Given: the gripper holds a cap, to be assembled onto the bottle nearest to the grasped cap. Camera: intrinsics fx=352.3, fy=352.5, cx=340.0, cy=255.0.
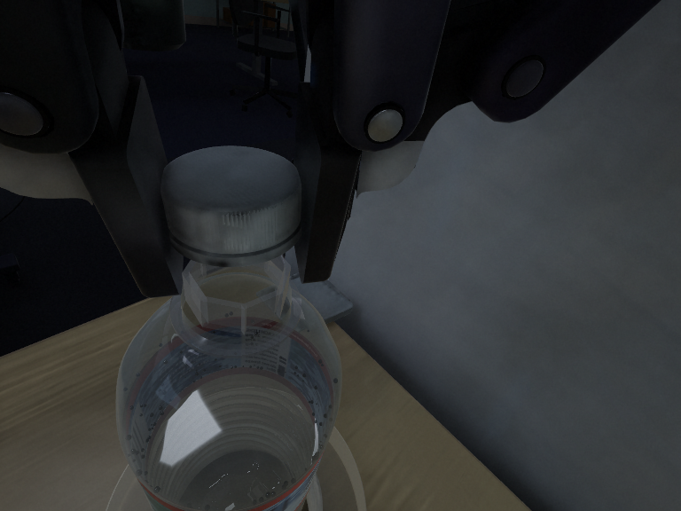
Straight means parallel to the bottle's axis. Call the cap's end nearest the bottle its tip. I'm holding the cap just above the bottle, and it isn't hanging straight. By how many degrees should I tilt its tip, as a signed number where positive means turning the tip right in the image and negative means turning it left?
-4.3°

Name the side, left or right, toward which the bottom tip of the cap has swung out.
right

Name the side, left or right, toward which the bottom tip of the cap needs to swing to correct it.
left

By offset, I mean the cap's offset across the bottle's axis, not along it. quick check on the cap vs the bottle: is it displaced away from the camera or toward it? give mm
away from the camera, 5 mm
